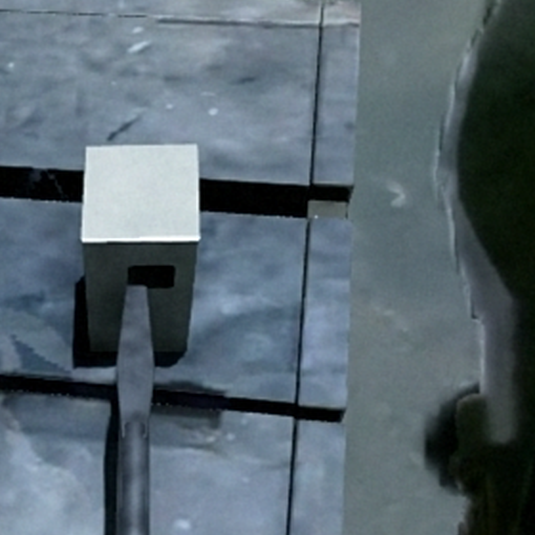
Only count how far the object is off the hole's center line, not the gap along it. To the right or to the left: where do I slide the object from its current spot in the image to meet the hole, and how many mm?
To the right, 3.7 mm
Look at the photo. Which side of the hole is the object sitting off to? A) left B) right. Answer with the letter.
A
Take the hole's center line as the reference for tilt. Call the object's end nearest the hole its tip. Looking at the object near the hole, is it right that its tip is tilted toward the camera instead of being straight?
No
